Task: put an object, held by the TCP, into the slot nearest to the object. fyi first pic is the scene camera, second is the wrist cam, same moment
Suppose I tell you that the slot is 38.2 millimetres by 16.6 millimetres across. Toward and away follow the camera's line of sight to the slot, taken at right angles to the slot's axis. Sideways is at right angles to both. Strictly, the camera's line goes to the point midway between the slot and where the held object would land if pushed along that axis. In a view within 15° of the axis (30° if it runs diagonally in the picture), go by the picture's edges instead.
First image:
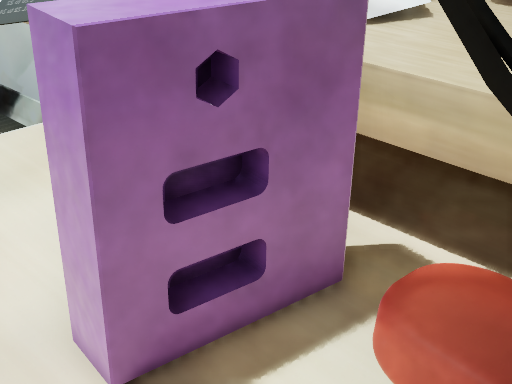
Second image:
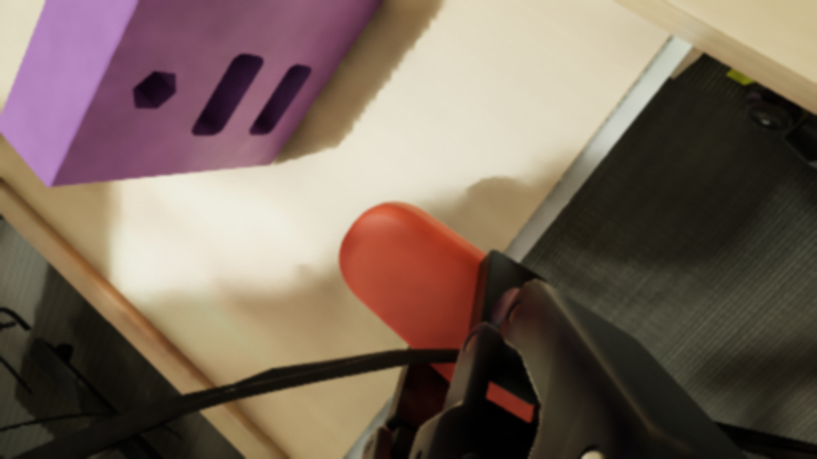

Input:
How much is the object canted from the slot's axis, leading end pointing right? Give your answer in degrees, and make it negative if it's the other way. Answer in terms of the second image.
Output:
-7
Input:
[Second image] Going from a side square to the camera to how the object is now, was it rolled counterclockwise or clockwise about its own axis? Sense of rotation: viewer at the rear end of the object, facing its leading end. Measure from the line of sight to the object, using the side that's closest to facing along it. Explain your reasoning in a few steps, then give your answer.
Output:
Across its leading end, its midline runs from x=341, y=246 to x=368, y=204
Square to the camera, that would run from x=337, y=247 to x=371, y=205
So it's rolled about 24° counterclockwise
So: Counterclockwise
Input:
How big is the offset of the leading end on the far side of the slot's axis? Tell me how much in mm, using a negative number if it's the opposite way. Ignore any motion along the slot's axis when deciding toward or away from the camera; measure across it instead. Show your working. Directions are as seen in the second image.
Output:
The second image: leading end at x=354, y=226, slot at x=227, y=96
The first image: leading end at x=396, y=296, slot at x=218, y=184
Let g be the gap along the axis, d the offset away from the second image's camera, and s the offset to the right in the second image
s ≈ 0.4 mm
In the second image it looks 58.8 mm out along the axis: 0.85 g + 0.53 d = 58.8
In the first image it looks -0.2 mm across the axis (down is positive): 0.97 d - 0.25 s = -0.2
Solving: g = 69.2 mm, d = -0.1 mm
So: -0.1
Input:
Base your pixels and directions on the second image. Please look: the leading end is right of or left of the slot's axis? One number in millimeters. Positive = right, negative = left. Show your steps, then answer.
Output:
Leading end at x=354, y=226, slot at x=227, y=96
Gap along the axis ≈ 69.5 mm
Pushed straight in, it lands at x=228, y=96
Its miss has a component of 1.1 px right
Scale that way ≈ 2.69 px/mm
Offset = 1.1 / 2.69 = 0.4 mm
So: 0.4
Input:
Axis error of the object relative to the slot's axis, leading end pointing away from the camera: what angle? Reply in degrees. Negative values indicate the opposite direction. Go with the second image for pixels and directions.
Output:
0
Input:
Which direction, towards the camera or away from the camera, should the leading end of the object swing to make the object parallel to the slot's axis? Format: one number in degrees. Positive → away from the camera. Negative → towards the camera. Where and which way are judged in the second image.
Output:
0
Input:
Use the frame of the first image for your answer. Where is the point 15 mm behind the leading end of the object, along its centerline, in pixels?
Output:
x=455, y=330
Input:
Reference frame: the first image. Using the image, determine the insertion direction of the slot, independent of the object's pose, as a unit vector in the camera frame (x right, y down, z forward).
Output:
[-0.61, -0.37, 0.70]
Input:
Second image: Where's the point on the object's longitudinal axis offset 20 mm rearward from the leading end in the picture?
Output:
x=398, y=261
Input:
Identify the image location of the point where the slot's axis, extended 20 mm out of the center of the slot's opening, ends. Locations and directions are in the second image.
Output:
x=262, y=132
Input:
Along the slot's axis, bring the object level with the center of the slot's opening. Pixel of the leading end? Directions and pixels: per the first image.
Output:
x=219, y=184
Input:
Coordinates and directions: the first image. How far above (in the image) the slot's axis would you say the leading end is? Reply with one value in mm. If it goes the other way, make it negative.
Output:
0.2
